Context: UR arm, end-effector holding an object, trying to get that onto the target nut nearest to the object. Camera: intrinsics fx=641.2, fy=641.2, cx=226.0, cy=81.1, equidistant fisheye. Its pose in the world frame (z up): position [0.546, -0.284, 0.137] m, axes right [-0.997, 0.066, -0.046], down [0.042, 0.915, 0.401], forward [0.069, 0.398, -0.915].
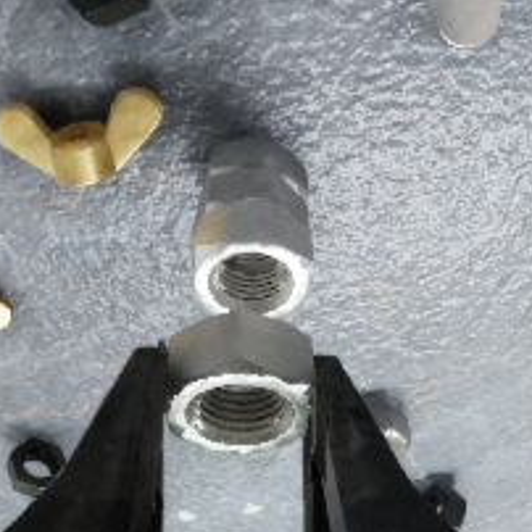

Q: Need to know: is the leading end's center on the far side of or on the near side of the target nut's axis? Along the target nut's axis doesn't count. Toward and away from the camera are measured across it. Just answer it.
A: near side
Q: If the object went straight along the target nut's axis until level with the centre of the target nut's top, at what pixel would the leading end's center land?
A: (243, 279)
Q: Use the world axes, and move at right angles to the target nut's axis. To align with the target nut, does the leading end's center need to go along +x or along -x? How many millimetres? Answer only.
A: 1.2 mm -x
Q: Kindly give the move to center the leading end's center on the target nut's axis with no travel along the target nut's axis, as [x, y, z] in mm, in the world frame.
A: [-1.2, 1.5, 0.0]
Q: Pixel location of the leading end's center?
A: (240, 358)
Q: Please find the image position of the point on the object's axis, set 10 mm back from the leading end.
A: (240, 402)
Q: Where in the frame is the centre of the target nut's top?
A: (249, 284)
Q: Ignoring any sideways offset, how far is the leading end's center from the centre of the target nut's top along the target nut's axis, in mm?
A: 21.1 mm
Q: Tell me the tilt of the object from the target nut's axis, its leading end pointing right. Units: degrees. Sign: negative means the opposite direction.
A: -1.3
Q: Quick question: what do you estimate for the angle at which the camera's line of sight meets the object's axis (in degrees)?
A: 48.4
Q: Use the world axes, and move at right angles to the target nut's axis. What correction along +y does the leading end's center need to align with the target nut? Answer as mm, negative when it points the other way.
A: 1.5
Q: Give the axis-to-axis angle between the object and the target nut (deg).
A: 1.3
